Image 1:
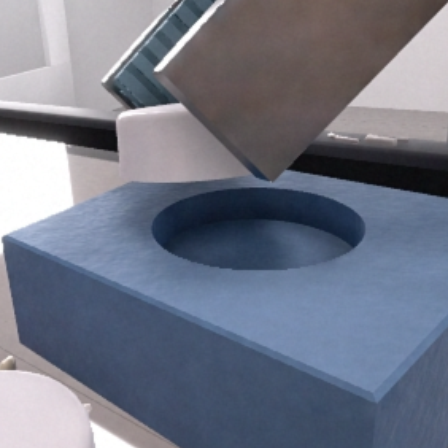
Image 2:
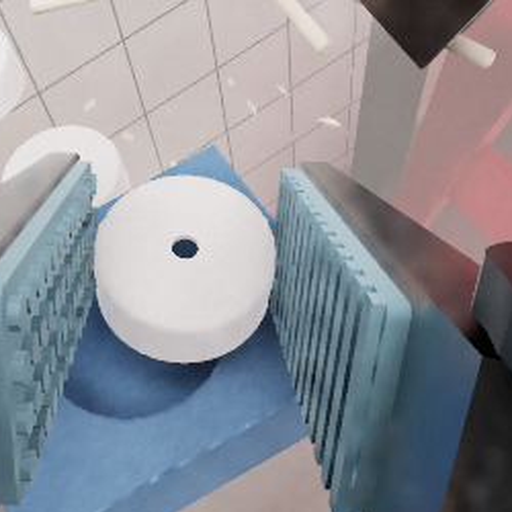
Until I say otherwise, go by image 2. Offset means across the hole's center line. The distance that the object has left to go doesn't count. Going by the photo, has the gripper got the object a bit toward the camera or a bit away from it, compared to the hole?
A bit away from the camera, 0.9 mm.
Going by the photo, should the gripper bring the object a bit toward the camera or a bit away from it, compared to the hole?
A bit toward the camera, 0.9 mm.
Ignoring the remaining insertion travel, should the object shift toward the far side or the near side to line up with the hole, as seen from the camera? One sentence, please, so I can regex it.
It should shift toward the near side.
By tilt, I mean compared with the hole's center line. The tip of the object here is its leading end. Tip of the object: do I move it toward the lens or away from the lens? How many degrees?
Toward the lens, 5.2°
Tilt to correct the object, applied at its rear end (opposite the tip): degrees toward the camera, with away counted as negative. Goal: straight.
-5.2°
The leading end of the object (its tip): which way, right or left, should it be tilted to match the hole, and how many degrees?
Right, 8.9°
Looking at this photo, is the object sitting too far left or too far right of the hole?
It's sitting too far right.
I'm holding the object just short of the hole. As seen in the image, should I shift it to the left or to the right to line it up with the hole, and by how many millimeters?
To the left, 11.5 mm
